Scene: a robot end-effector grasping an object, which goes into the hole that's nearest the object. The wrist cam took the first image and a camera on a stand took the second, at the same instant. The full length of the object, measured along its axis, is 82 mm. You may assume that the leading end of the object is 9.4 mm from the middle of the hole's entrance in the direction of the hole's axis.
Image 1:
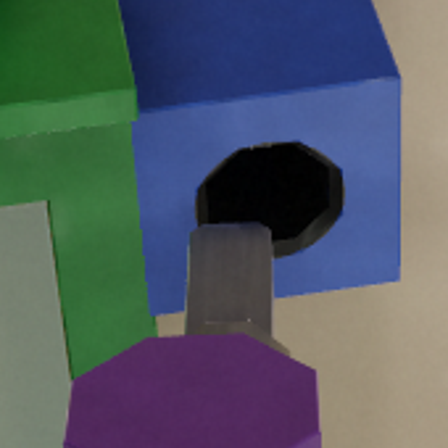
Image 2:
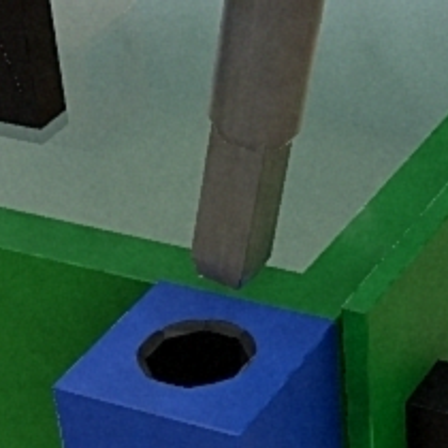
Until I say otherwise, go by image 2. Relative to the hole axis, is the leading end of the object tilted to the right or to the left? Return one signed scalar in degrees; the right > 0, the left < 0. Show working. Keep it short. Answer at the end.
Leading end at (227, 275)
30 mm back along its center line: (264, 60)
If it were straight, that would be at (207, 62)
The difference has a component of 57.2 px to the right
At about 8.25 px/mm, that's 57.2 / 8.25 = 6.9 mm
Its rear end leans asin(6.9 / 30) = 13° that way, so its leading end points to the left
Answer: -13
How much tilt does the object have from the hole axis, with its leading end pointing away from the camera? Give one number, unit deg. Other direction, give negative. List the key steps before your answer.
If it were straight, the object would be seen about 58° from end-on
It's seen about 61° from end-on
Its rear end leans 61 - 58 = 3° further from the camera, so its leading end points nearer to the camera
Answer: -3
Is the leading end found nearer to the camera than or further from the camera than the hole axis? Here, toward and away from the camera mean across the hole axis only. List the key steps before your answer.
Image 2: leading end at (227, 275), hole at (196, 352)
Image 1: leading end at (232, 248), hole at (270, 202)
Let g be the gap along the axis, d the offset away from image 2's camera, and s the offset to the right in image 2
s ≈ 5.1 mm
In image 2 it looks 9.5 mm out along the axis: 0.83 g + 0.56 d - 0.01 s = 9.5
In image 1 it looks -4.9 mm across the axis (right is positive): -0.92 d - 0.39 s = -4.9
Solving: g = 9.4 mm, d = 3.2 mm
Answer: Further
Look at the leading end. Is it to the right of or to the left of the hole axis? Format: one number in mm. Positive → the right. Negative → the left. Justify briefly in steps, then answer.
Leading end at (227, 275), hole at (196, 352)
Gap along the axis ≈ 9.4 mm
Pushed straight in, it lands at (233, 335)
Its miss has a component of 38.3 px to the right
Scale that way ≈ 7.5 px/mm
Offset = 38.3 / 7.5 = 5.1 mm
Answer: 5.1
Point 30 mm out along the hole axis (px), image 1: (325, 405)
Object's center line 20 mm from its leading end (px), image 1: (230, 362)
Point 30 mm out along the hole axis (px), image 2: (174, 149)
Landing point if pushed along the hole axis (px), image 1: (218, 189)
